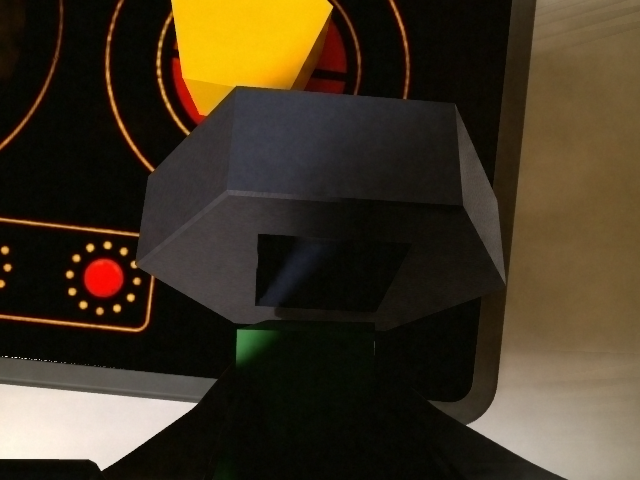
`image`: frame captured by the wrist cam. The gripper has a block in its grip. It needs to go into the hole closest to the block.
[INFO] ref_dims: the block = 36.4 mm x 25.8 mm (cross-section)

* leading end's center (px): (314, 325)

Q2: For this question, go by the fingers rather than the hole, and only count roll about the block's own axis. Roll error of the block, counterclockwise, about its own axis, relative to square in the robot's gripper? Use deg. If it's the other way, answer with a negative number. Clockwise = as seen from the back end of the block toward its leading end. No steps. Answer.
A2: 9

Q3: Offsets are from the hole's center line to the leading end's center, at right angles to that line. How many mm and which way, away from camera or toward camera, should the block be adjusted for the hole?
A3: 4 mm toward the camera.

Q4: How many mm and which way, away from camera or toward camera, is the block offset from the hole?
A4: 4 mm away from the camera.
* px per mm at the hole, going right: 4.7

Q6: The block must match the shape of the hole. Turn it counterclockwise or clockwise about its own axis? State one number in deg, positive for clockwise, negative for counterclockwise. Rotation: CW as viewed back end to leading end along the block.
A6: 10
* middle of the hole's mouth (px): (324, 278)
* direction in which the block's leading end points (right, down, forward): [0.02, -1.00, 0.07]

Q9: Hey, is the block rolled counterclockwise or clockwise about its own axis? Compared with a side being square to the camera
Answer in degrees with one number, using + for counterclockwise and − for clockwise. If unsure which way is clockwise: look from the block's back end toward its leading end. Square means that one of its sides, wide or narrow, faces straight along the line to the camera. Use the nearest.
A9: 5

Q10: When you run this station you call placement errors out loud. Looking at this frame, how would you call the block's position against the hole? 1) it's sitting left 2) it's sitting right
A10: 1
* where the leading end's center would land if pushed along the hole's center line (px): (315, 285)

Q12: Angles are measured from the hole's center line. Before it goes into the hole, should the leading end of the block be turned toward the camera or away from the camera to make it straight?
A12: away

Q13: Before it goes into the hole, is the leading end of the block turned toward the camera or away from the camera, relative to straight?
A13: toward
